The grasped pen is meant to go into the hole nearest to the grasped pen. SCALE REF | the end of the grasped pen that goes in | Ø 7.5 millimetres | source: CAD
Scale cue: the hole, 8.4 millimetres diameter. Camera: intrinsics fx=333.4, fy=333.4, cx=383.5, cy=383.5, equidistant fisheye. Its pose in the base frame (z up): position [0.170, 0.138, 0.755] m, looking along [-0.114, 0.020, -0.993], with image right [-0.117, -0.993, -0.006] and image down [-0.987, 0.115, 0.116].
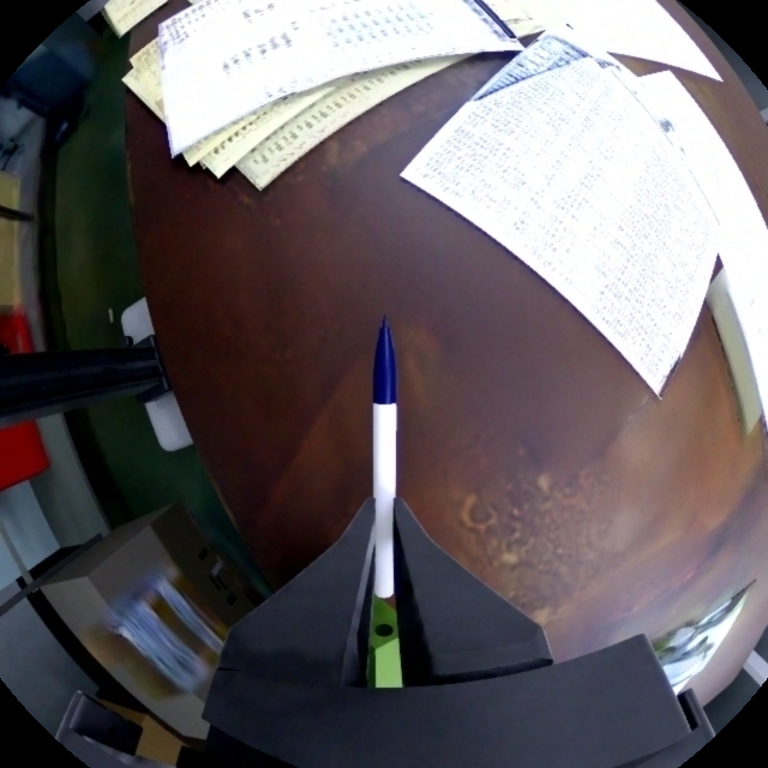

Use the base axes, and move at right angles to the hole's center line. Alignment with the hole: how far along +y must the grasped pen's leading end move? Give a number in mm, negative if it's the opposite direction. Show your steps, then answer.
Move right ≈ 0.1 mm, along [-0.12, -0.99, 0.00]
Move farther from the camera ≈ 1.6 mm, along [0.00, 0.00, -1.00]
y: 0.1 × -0.99 + 1.6 × 0.0 = -0.1 mm
Answer: -0.1

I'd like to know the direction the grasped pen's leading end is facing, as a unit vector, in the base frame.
[-0.99, 0.12, -0.01]

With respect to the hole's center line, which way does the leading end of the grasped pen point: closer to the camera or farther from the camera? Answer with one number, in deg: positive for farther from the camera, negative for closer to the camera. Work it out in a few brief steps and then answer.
If it were straight, the grasped pen would be seen about 48° from end-on
It's seen about 47° from end-on
Its rear end leans 48 - 47 = 1° closer to the camera, so its leading end points farther from the camera
Answer: 1

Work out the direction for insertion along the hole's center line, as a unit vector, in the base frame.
[-0.99, 0.12, 0.00]

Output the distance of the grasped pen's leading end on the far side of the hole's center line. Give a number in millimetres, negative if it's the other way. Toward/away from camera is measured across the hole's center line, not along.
-1.6

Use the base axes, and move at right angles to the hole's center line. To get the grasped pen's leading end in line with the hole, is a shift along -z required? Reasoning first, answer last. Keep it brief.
Move right ≈ 0.1 mm, along [-0.12, -0.99, 0.00]
Move farther from the camera ≈ 1.6 mm, along [0.00, 0.00, -1.00]
z: 0.1 × 0.0 + 1.6 × -1.0 = -1.6 mm
Answer: yes

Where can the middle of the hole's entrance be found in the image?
[383, 630]

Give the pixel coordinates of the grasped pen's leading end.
[384, 591]

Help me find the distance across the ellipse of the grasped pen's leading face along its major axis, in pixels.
19 px

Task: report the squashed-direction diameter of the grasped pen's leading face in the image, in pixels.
12 px

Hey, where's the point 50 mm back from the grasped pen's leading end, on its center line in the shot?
[384, 485]

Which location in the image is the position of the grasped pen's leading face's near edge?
[384, 597]

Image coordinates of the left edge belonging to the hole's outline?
[374, 630]

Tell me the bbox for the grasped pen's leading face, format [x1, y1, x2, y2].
[374, 586, 393, 597]

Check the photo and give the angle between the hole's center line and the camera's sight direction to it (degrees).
41°

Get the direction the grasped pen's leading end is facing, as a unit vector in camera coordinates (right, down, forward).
[0.00, 0.99, 0.13]

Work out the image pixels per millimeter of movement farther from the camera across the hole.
1.5

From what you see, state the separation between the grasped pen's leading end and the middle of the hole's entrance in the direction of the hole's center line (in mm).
27.2 mm

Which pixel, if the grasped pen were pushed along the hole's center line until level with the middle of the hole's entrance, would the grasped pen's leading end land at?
[383, 632]
